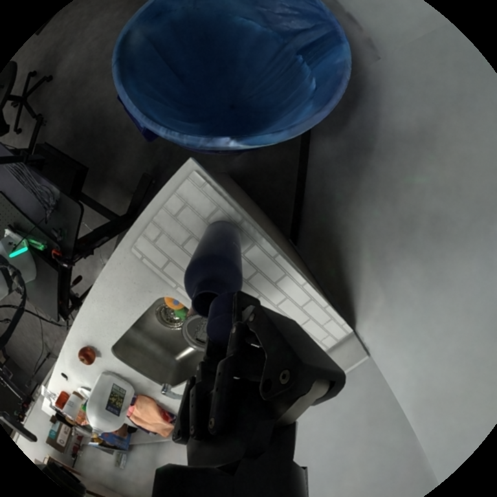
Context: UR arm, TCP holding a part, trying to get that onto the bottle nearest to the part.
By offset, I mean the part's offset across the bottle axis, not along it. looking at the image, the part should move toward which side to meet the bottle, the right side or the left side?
the left side
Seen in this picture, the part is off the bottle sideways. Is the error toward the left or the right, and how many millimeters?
Toward the right, 23.9 mm
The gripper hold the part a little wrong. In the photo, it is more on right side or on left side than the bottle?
Right side
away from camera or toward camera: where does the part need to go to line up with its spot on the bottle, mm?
away from camera, 16.7 mm
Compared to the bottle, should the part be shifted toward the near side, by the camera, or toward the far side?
Toward the far side, 16.7 mm.
